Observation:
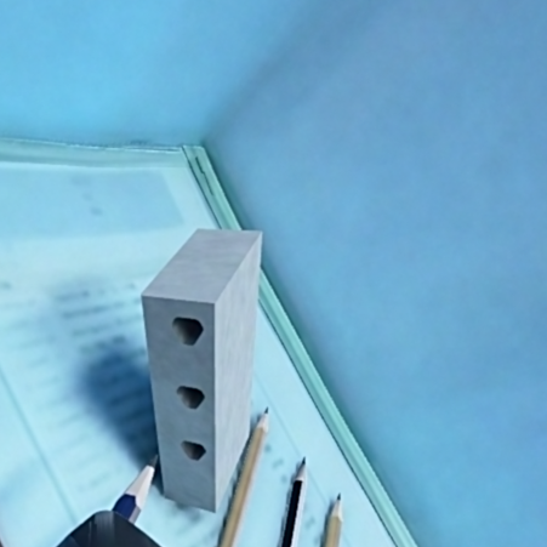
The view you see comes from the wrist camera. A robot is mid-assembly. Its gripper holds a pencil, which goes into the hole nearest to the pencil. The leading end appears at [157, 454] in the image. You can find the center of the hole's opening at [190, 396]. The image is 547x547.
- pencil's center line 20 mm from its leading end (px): [129, 506]
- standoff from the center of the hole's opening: 28.7 mm
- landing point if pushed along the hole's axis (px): [192, 393]
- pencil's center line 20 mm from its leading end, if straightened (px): [126, 507]
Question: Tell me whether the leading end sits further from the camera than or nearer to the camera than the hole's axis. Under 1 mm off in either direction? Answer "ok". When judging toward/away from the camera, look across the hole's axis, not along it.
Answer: nearer
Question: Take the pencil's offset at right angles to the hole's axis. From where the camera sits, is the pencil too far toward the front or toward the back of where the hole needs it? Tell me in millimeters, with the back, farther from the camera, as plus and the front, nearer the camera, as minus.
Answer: -1.6 mm
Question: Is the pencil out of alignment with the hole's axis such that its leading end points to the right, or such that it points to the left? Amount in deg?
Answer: left, 1.2 degrees
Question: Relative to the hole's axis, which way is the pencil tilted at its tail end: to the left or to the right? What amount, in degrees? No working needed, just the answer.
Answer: right, 1.2 degrees
